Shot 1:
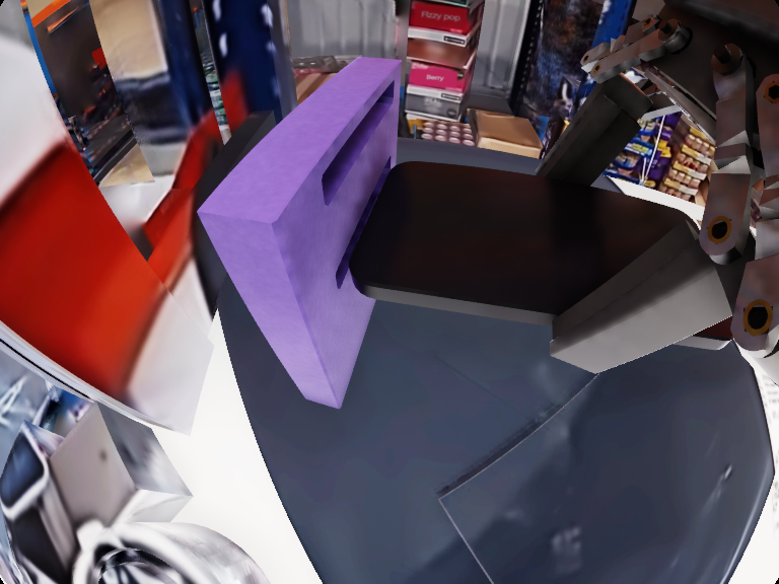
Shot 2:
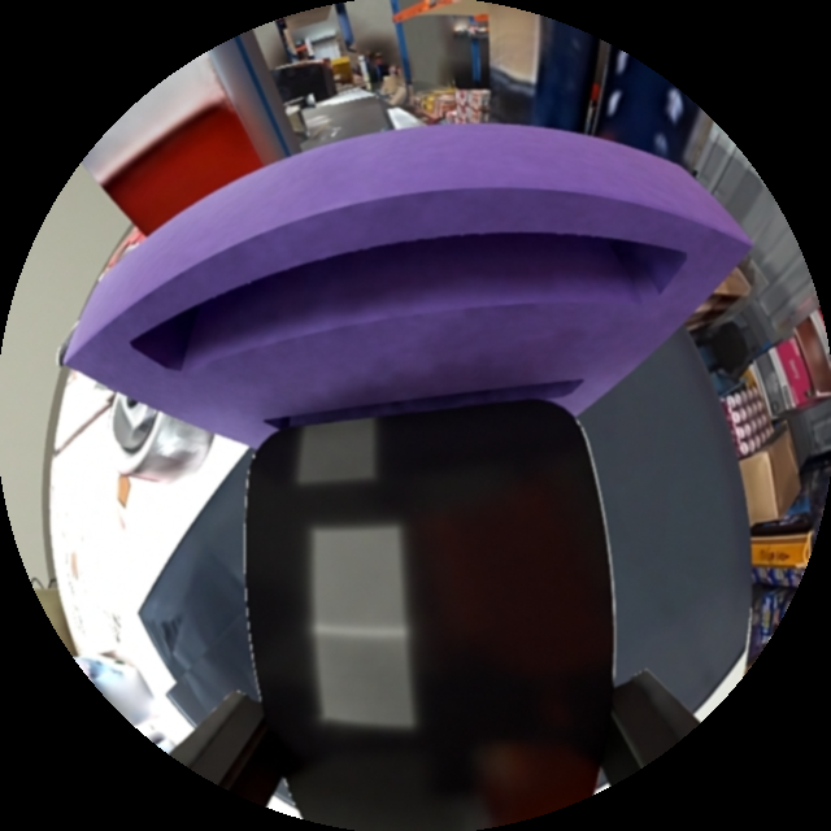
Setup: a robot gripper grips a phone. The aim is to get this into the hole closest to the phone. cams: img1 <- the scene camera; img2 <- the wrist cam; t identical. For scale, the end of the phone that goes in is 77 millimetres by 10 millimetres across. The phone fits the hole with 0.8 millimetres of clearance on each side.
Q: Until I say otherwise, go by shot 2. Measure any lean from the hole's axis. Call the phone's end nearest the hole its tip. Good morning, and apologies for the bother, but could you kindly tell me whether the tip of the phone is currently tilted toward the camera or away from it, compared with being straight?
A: Away
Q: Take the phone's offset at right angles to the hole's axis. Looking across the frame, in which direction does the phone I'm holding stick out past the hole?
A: To the left.
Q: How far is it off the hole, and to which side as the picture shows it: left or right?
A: 3.1 mm to the left
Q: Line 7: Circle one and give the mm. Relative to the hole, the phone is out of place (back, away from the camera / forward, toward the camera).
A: Forward, toward the camera, 1.1 mm
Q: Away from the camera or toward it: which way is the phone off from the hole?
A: toward
